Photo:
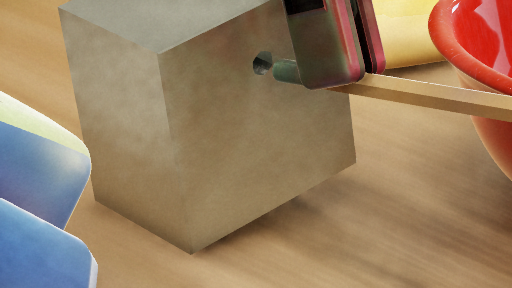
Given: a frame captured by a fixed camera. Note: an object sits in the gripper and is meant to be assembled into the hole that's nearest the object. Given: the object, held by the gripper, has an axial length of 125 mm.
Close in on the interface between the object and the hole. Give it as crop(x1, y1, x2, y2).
crop(220, 20, 320, 120)
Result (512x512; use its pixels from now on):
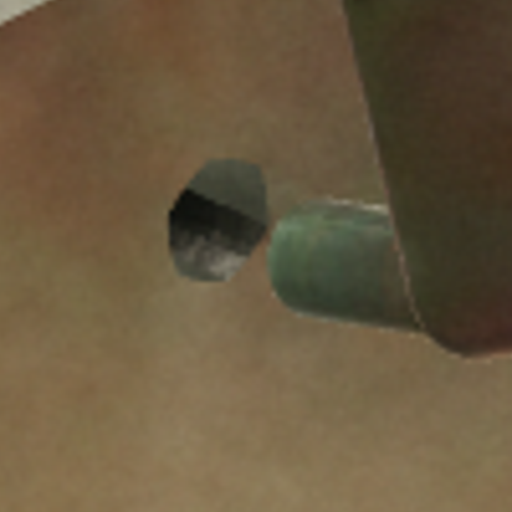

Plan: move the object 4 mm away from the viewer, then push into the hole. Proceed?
No. Swing the object's tail end 10° toward the bottom of the picture and 4° away from the viewer, pivoting on its leading end. Then make that move, and push it straight in.

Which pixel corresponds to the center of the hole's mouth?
(218, 220)

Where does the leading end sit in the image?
(305, 256)

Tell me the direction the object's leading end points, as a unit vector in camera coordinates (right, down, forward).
[-0.65, -0.14, 0.75]

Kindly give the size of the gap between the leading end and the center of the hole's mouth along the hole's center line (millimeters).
12 mm

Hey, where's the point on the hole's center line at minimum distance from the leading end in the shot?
(349, 278)

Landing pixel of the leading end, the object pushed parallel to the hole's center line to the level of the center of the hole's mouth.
(174, 197)
